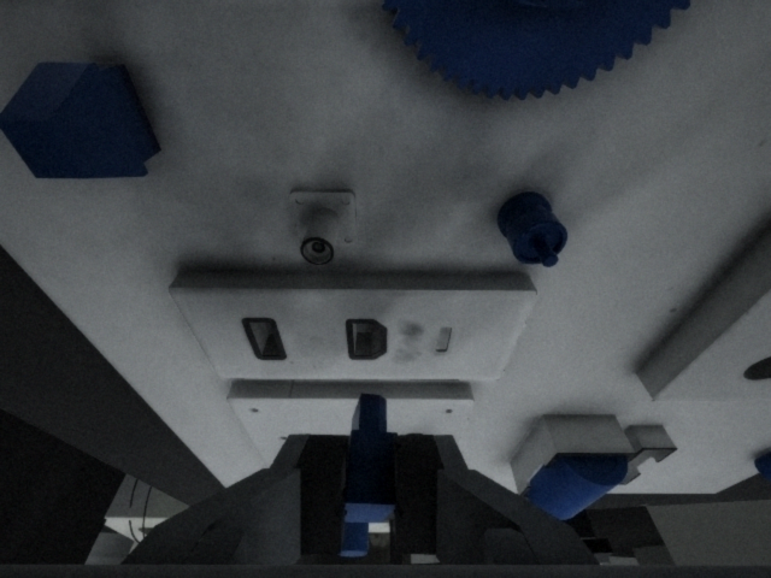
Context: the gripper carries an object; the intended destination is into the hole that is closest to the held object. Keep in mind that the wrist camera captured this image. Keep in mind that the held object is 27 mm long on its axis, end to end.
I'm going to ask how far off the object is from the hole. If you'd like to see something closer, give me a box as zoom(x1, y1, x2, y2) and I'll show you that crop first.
zoom(210, 240, 510, 540)
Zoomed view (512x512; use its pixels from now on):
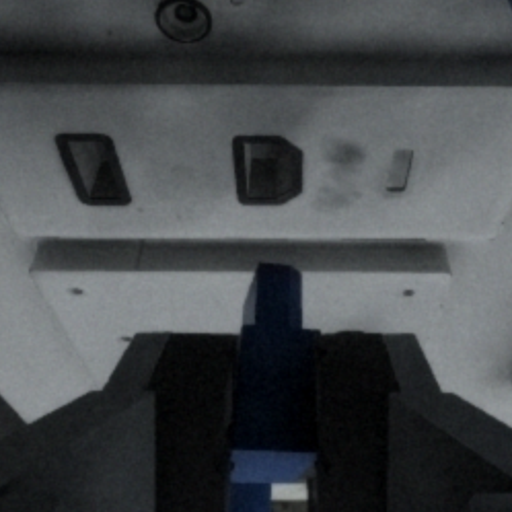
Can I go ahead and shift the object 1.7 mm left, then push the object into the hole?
No. Tilt the object's rear end 3° closer to the camera, pivoting on its leading end. Then make that move, and guide it straight in.
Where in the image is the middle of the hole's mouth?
(268, 172)
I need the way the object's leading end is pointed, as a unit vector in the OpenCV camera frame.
[0.00, -0.71, 0.70]
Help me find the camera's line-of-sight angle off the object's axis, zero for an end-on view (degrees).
65°
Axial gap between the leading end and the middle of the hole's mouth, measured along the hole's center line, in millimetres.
26.1 mm
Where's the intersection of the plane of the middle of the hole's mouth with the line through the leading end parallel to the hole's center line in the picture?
(276, 171)
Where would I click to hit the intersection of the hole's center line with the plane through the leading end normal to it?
(262, 288)
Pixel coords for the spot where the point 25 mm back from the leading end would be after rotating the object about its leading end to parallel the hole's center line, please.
(266, 450)
